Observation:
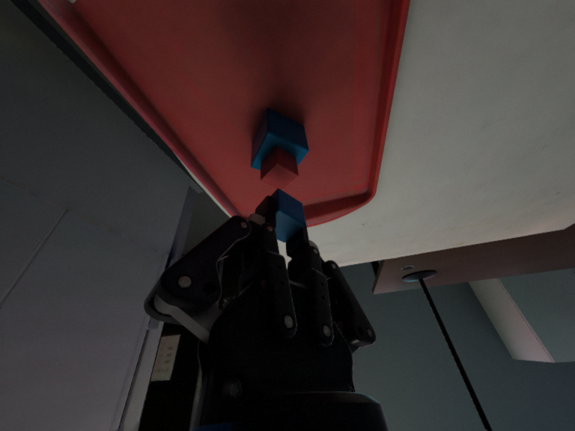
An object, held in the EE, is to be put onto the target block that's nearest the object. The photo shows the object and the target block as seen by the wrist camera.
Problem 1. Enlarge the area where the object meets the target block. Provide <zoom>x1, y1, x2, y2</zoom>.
<zoom>220, 140, 330, 250</zoom>
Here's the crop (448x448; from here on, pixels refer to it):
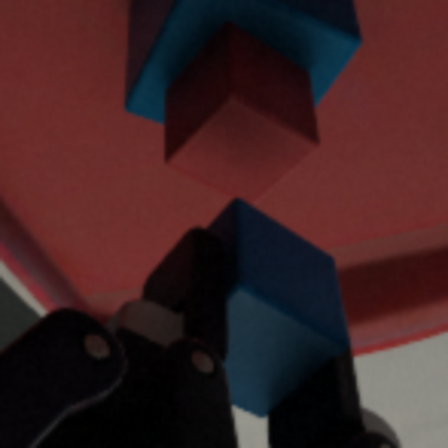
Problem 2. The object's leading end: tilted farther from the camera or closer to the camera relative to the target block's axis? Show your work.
Leading end at [247, 266]
20 mm back along its center line: [250, 326]
If it were straight, that would be at [252, 340]
The difference has a component of 11.6 px closer to the camera
At about 2.56 px/mm, that's 11.6 / 2.56 = 4.5 mm
Its tail end leans asin(4.5 / 20) = 13° that way, so its leading end points farther from the camera
Answer: farther
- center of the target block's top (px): [242, 156]
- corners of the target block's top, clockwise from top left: [230, 92], [322, 147], [251, 210], [161, 165]
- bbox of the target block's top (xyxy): [161, 92, 322, 210]
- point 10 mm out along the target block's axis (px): [243, 185]
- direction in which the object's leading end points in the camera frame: [-0.06, -0.67, 0.74]
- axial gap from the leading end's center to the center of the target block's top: 35.1 mm
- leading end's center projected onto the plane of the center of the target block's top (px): [240, 157]
